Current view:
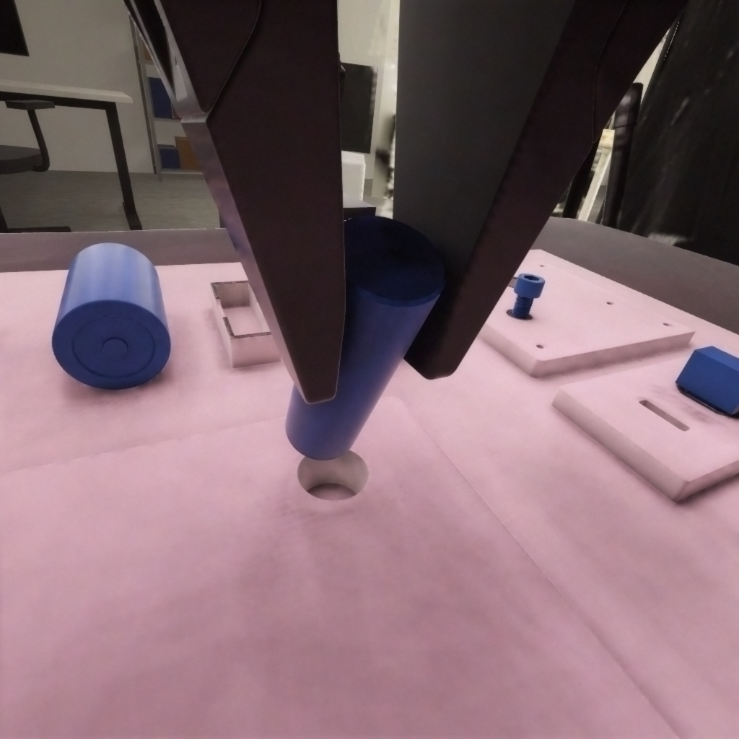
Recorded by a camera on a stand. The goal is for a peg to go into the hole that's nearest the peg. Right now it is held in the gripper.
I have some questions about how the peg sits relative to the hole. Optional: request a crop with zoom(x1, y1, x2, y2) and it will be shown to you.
zoom(100, 160, 540, 600)
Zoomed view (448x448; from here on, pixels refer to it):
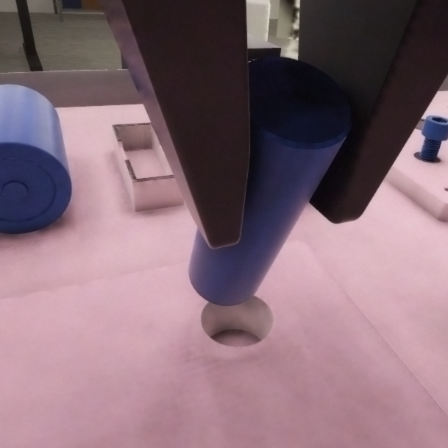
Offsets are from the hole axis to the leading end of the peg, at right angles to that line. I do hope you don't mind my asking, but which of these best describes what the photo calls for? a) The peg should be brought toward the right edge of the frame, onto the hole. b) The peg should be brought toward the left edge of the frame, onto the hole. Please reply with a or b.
a
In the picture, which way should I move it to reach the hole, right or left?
right
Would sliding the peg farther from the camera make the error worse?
No
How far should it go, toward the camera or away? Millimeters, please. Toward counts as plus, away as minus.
-1.2 mm
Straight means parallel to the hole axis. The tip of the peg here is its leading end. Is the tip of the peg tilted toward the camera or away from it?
away
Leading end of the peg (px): (225, 271)
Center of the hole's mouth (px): (237, 317)
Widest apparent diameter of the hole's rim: 72 px
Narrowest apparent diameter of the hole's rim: 54 px
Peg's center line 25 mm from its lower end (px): (250, 208)
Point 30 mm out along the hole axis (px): (246, 212)
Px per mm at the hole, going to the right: 4.2
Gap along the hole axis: 15.1 mm
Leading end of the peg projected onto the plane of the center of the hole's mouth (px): (222, 320)
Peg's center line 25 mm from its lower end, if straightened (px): (231, 169)
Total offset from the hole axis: 3.6 mm
